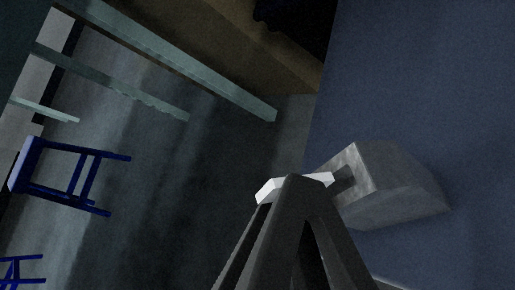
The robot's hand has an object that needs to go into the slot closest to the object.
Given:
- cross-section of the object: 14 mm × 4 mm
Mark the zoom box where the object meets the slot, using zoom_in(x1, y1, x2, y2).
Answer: zoom_in(220, 120, 380, 280)
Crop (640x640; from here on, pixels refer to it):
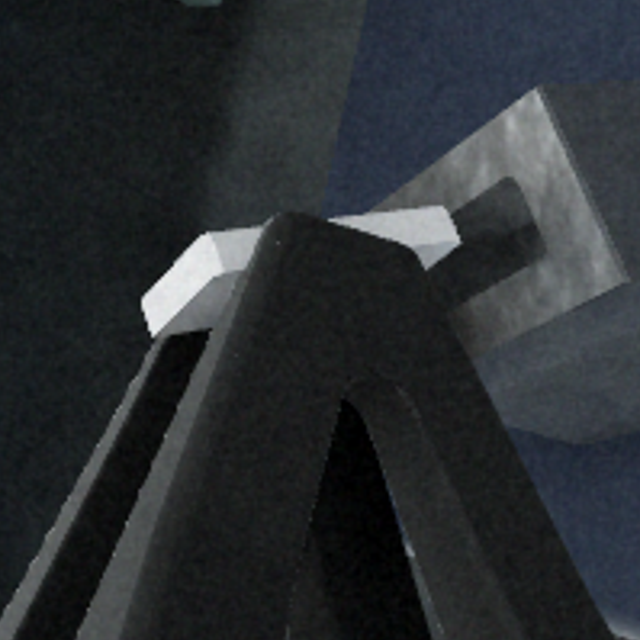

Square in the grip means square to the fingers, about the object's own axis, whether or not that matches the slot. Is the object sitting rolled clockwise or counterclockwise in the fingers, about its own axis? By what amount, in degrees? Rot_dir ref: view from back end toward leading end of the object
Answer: Counterclockwise, 5°

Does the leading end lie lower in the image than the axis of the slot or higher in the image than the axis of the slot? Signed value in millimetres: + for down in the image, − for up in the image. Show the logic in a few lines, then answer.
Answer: Leading end at (416, 253), slot at (471, 249)
Gap along the axis ≈ 9.1 mm
Pushed straight in, it lands at (483, 245)
Its miss has a component of 2.6 px up in the image
Scale that way ≈ 9.78 px/mm
Offset = 2.6 / 9.78 = 0.3 mm
Final answer: -0.3

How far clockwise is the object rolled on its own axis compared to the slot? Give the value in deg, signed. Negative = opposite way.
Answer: -4

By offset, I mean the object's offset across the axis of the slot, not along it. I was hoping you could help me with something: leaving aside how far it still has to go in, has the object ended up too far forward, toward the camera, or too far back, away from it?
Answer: forward

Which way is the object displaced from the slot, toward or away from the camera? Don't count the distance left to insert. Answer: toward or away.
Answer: toward
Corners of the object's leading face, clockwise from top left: (370, 266), (448, 201), (466, 238), (385, 301)
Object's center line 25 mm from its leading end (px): (202, 283)
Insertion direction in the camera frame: [0.88, -0.03, 0.48]
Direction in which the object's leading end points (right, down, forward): [0.87, -0.04, 0.50]
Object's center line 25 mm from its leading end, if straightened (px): (200, 279)
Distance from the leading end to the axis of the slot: 1.8 mm
